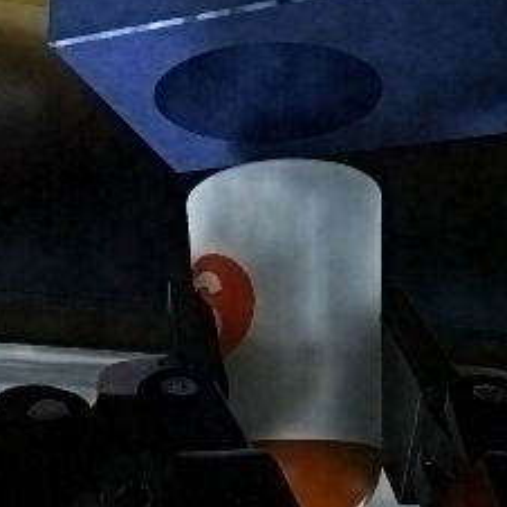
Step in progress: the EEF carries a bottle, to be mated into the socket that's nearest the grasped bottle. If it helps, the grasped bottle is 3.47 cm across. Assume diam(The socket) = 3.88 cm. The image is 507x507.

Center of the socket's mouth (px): [266, 98]
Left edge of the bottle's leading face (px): [187, 203]
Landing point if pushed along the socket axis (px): [281, 129]
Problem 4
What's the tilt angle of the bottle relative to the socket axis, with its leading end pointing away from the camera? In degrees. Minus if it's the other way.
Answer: 4
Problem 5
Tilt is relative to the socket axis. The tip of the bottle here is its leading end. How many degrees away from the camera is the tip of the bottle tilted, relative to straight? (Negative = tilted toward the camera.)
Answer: 4°
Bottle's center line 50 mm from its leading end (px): [292, 477]
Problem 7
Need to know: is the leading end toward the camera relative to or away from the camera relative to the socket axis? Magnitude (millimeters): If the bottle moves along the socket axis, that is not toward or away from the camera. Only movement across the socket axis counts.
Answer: Away, 13.3 mm
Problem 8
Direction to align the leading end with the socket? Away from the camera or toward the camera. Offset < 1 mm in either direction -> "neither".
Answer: Toward
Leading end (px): [282, 199]
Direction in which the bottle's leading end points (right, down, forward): [0.02, -0.95, 0.31]
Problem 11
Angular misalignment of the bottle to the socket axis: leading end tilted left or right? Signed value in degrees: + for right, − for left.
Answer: -1
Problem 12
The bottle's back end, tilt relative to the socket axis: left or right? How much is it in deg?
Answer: Right, 1°
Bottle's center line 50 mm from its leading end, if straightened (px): [284, 479]
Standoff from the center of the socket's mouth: 13.7 mm
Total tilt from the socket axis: 5°
